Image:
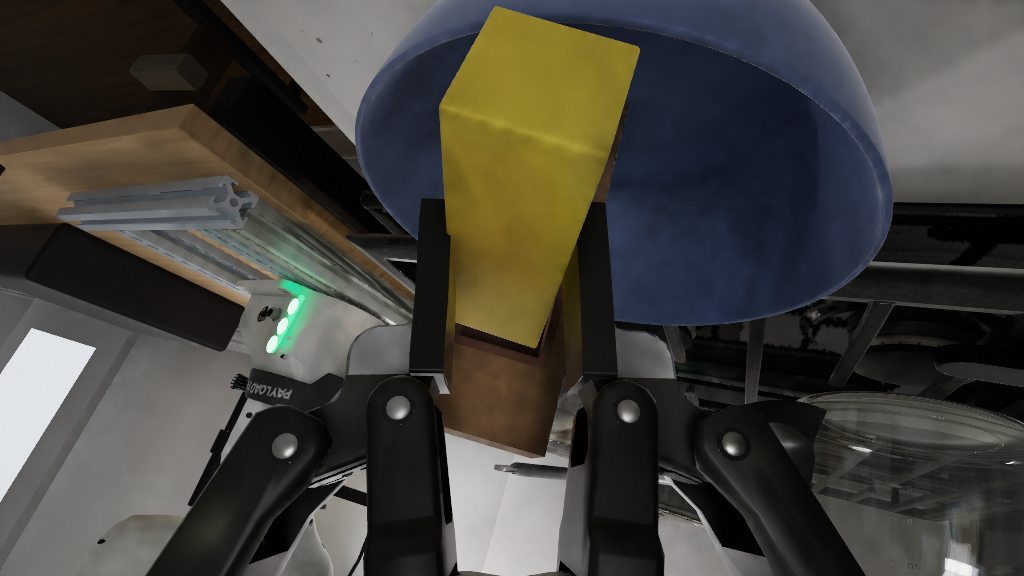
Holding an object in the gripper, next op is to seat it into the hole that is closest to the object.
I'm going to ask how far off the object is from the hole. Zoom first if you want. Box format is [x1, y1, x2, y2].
[270, 0, 750, 480]
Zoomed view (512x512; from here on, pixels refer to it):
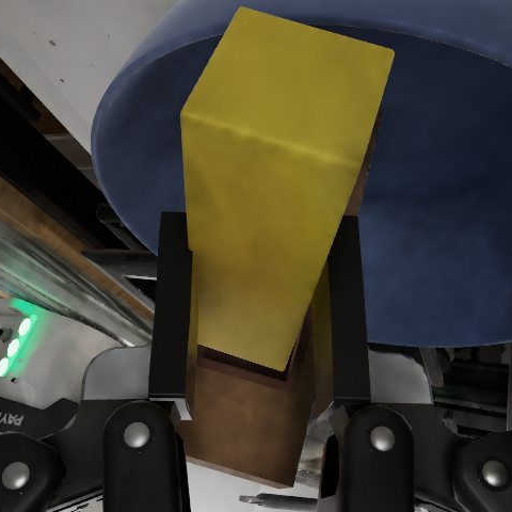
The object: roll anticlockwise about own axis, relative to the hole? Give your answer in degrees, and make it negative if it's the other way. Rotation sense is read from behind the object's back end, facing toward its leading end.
-3
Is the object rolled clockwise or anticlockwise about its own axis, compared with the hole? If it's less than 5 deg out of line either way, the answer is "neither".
neither
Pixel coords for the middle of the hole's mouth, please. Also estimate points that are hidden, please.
[256, 327]
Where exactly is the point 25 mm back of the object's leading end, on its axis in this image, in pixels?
[260, 272]
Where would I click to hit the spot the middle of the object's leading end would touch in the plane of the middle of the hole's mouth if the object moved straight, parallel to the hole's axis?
[249, 333]
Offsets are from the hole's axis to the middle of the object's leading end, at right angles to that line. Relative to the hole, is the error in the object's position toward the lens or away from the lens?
Toward the lens
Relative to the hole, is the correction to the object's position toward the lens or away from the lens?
Away from the lens
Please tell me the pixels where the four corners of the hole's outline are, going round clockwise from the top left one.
[226, 276], [309, 300], [287, 382], [199, 356]
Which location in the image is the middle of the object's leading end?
[252, 317]
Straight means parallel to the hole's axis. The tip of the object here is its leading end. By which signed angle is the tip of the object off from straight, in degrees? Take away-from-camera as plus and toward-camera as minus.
-7°
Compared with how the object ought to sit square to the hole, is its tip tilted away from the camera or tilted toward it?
Toward it
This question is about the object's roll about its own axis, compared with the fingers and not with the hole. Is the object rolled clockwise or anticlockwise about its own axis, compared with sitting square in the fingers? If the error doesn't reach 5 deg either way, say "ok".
clockwise
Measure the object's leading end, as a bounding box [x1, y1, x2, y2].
[193, 267, 308, 373]
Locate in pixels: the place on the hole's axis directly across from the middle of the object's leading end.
[260, 311]
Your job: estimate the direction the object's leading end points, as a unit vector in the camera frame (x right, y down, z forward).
[-0.09, 0.45, 0.89]
